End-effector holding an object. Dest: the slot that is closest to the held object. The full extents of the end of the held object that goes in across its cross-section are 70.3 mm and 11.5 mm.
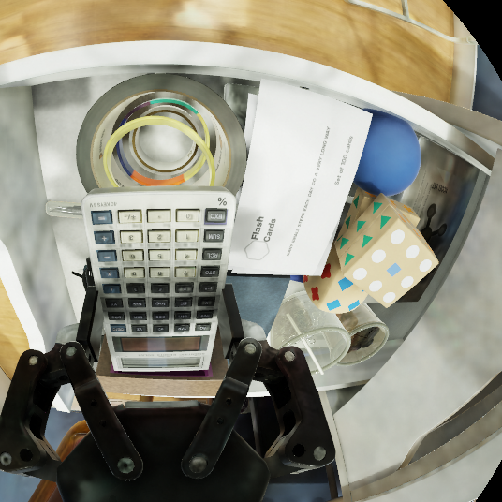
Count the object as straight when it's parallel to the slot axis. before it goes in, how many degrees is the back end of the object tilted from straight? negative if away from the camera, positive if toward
-2°
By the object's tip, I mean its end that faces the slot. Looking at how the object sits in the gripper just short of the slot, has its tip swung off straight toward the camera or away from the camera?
Its tip has swung 2° toward the camera.
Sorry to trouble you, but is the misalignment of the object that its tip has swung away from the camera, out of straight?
No
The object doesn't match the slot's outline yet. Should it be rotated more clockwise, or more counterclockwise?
It should be rotated more clockwise.
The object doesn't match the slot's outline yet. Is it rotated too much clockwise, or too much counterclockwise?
It's rotated too much counterclockwise.
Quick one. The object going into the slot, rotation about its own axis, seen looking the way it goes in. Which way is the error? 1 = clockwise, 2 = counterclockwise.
2
